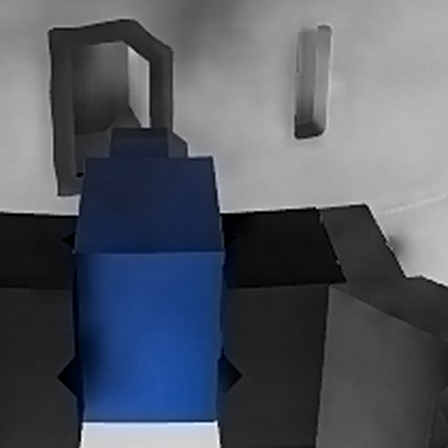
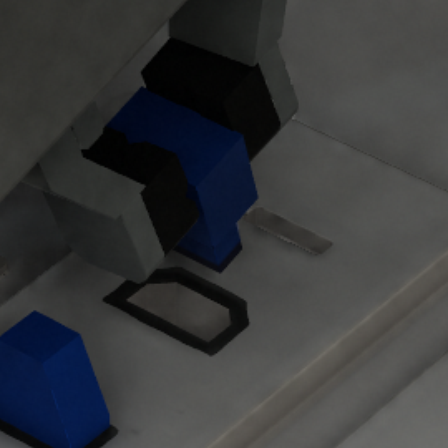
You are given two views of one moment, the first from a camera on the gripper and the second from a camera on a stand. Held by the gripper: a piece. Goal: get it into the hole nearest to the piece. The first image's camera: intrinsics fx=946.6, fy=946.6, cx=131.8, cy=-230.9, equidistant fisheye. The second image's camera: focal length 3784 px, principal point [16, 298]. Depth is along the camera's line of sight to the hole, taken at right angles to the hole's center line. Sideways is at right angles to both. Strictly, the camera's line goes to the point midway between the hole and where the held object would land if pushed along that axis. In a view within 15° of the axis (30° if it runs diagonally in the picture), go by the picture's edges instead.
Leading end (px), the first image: [149, 191]
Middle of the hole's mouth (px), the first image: [112, 110]
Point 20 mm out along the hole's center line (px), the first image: [159, 192]
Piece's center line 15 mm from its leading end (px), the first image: [149, 271]
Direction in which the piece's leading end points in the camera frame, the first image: [0.02, -0.13, 0.99]
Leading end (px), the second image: [196, 237]
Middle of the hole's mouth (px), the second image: [184, 306]
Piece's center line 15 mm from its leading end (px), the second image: [180, 179]
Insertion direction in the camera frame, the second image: [0.03, 0.78, 0.63]
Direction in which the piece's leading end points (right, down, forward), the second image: [0.21, 0.61, 0.77]
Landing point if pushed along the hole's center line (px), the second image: [196, 311]
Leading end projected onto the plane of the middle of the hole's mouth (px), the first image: [114, 127]
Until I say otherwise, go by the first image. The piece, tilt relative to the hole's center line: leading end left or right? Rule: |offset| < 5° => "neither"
Right
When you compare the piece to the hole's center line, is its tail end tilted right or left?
Left
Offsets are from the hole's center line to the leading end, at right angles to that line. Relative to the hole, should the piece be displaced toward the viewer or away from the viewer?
Toward the viewer
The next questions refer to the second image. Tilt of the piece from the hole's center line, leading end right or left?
Right
